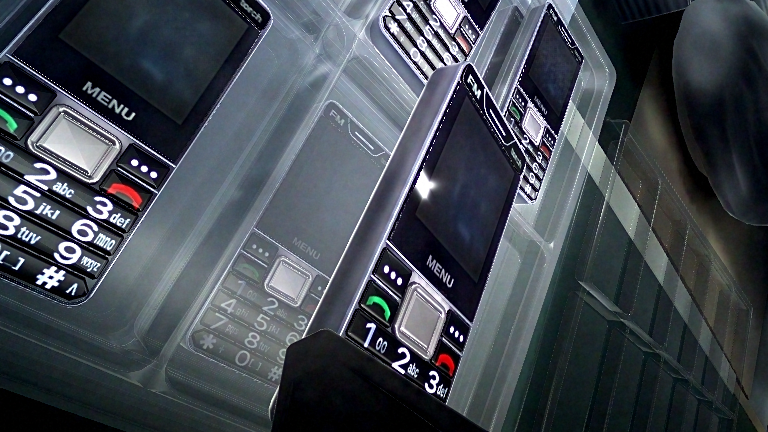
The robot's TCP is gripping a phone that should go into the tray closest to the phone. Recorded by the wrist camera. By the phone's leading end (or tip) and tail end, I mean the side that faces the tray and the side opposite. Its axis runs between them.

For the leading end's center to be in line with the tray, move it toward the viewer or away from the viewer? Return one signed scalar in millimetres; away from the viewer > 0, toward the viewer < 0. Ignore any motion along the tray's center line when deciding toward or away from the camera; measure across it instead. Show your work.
Leading end at (406, 257), tray at (350, 249)
Gap along the axis ≈ 46.0 mm
Pushed straight in, it lands at (323, 250)
Its miss has a component of 26.2 px toward the viewer
Scale that way ≈ 2.13 px/mm
Offset = 26.2 / 2.13 = 12.3 mm
So: 12.3
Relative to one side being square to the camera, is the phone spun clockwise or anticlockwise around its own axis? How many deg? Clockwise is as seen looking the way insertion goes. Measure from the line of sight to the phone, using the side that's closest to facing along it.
clockwise, 28°
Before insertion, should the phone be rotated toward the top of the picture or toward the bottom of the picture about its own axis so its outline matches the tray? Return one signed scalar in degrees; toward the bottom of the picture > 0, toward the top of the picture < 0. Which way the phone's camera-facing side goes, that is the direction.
1
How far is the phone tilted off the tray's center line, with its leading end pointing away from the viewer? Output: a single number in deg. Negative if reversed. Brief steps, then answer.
If it were straight, the phone would be seen about 43° from end-on
It's seen about 51° from end-on
Its tail end leans 51 - 43 = 8° away from the viewer, so its leading end points toward the viewer
So: -8
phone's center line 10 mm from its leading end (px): (432, 259)
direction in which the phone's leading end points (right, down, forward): [-0.74, 0.00, 0.67]
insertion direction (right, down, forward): [-0.64, 0.01, 0.76]
